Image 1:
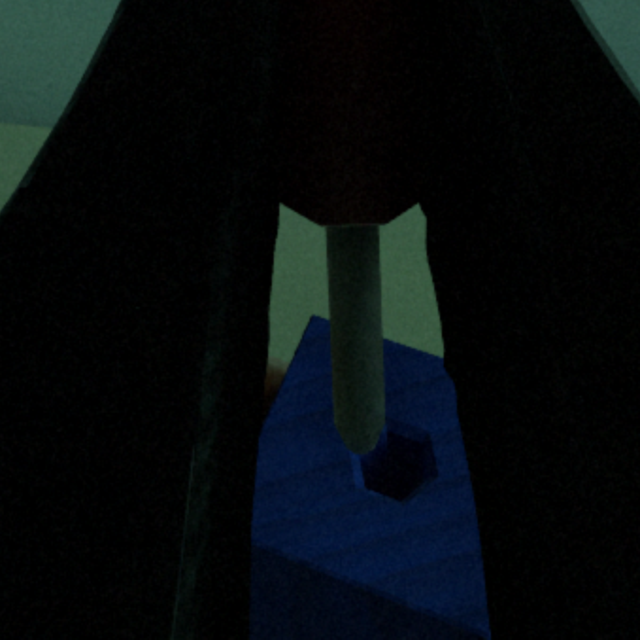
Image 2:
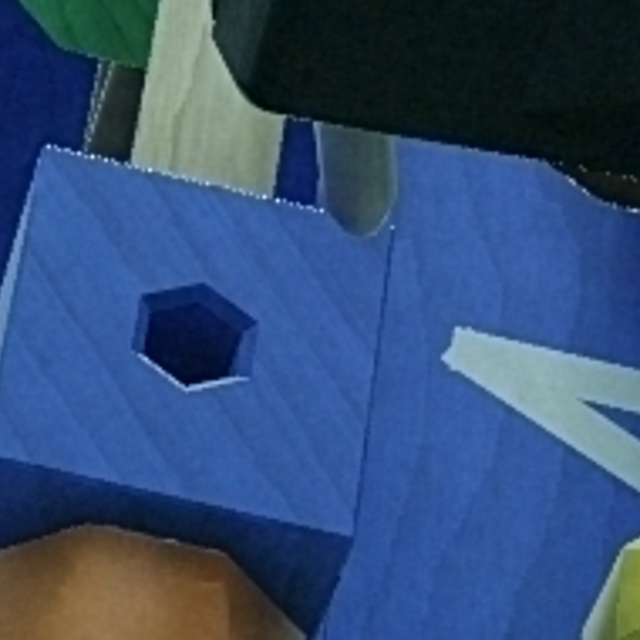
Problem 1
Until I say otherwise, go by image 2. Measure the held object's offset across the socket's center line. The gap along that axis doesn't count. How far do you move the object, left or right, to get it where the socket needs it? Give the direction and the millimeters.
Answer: 7 mm left
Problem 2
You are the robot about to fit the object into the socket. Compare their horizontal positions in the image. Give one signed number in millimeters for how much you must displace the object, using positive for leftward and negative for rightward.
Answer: +7 mm
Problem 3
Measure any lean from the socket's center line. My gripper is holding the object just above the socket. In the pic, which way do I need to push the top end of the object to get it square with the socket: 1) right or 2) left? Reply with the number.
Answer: 1
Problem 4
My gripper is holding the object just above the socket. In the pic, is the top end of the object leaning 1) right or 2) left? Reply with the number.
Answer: 2
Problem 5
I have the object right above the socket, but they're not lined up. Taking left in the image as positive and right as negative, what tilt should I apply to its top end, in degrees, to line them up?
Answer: -15°
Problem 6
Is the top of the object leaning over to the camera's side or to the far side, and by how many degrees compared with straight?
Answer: To the camera's side, 8 degrees.
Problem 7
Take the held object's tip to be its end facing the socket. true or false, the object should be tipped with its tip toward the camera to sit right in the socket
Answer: true
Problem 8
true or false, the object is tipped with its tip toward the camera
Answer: false
